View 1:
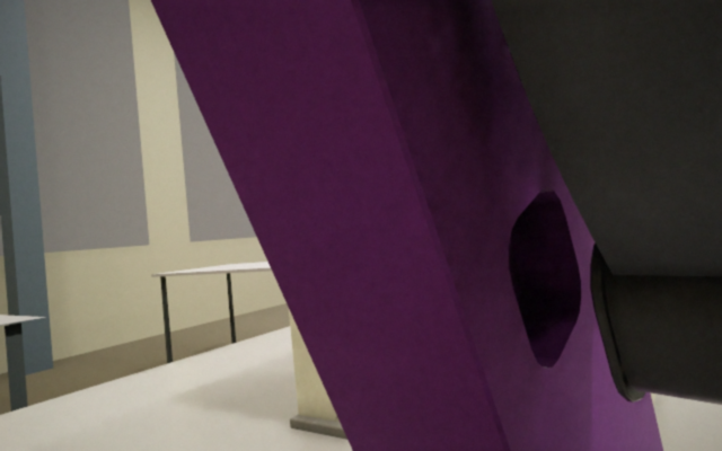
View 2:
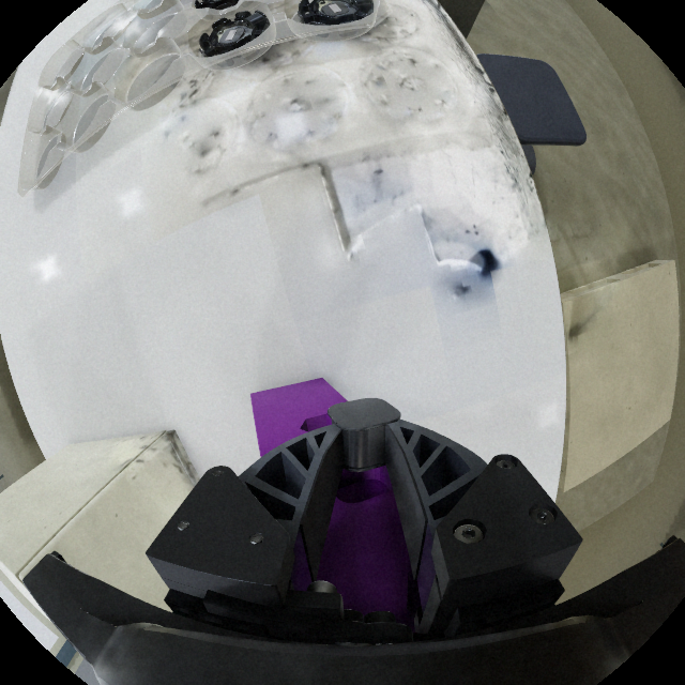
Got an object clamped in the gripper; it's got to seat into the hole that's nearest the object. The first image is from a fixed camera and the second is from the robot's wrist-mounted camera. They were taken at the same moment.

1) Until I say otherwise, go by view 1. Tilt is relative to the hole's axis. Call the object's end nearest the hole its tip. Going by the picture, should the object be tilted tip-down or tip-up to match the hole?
tip-down

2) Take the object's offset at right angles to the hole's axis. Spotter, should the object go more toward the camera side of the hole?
No

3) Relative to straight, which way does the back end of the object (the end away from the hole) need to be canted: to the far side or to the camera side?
Far side

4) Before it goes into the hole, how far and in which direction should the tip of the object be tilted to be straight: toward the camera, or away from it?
4° toward the camera

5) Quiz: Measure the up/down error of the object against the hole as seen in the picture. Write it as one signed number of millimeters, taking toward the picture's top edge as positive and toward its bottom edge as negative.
-3 mm
